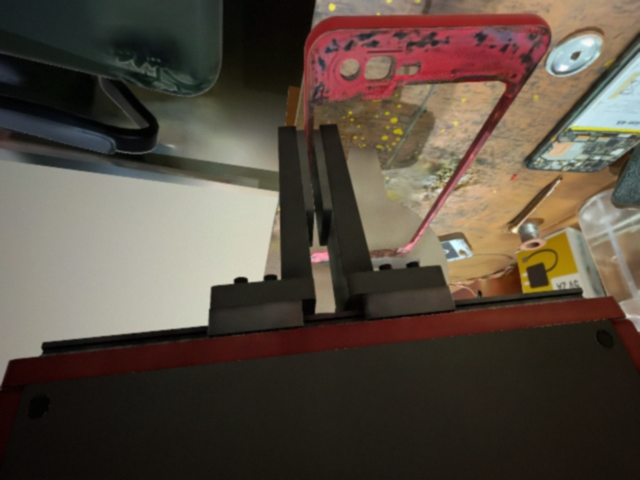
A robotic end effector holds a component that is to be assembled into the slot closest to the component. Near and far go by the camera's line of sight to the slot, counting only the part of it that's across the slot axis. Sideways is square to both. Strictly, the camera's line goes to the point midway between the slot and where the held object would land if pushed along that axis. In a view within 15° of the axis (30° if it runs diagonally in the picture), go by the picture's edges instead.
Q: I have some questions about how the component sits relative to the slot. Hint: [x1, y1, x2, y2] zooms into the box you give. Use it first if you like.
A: [180, 0, 520, 340]
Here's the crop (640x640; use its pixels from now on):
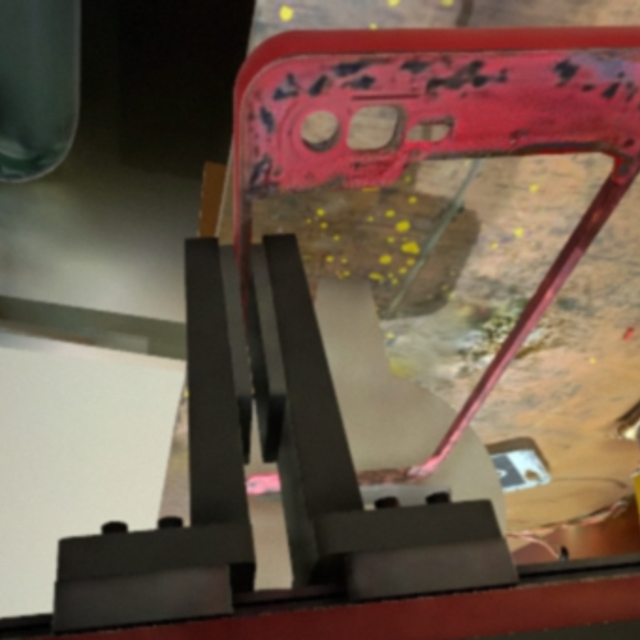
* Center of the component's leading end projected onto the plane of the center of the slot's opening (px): (328, 493)
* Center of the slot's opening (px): (353, 493)
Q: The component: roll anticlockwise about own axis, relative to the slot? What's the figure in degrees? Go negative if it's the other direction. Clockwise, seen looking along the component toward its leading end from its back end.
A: 8
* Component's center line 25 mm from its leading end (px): (343, 451)
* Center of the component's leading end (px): (333, 482)
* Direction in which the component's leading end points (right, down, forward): [-0.05, 0.47, 0.88]
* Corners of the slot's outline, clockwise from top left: (253, 479), (451, 486), (454, 508), (252, 500)
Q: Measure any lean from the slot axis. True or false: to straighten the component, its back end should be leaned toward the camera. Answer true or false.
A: true
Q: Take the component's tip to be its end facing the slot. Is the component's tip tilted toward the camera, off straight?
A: Yes.
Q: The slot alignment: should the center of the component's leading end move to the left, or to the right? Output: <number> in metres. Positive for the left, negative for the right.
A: -0.009
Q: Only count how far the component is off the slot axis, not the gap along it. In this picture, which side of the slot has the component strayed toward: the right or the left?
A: It has strayed toward the left.
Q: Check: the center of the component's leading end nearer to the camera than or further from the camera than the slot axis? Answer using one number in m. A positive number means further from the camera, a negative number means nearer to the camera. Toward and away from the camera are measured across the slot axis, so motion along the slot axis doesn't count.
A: -0.004
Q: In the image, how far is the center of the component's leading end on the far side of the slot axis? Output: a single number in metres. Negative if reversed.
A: -0.004
